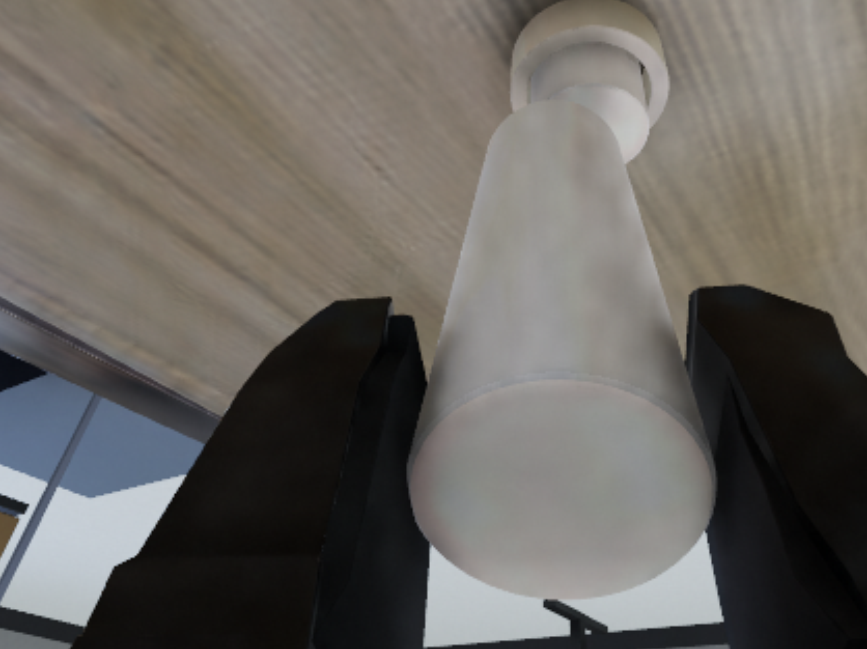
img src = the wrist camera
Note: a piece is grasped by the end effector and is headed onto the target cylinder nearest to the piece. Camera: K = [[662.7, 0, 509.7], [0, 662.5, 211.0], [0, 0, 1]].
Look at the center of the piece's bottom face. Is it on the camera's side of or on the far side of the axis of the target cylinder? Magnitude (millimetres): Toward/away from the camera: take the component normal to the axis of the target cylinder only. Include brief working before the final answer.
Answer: Leading end at (553, 165), target cylinder at (589, 133)
Gap along the axis ≈ 18.0 mm
Pushed straight on, it lands at (552, 114)
Its miss has a component of 21.7 px towards the camera
Scale that way ≈ 3.26 px/mm
Offset = 21.7 / 3.26 = 6.7 mm
Answer: Camera's side, 6.7 mm
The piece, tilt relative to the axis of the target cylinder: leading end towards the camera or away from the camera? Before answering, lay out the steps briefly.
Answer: If it were straight, the piece would be seen about 43° from end-on
It's seen about 21° from end-on
Its tail end leans 43 - 21 = 22° towards the camera, so its leading end points away from the camera
Answer: Away
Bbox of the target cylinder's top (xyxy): [530, 84, 650, 176]
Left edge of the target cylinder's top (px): (529, 137)
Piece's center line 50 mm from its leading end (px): (556, 283)
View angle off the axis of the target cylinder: 40°
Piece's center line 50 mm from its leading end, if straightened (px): (556, 370)
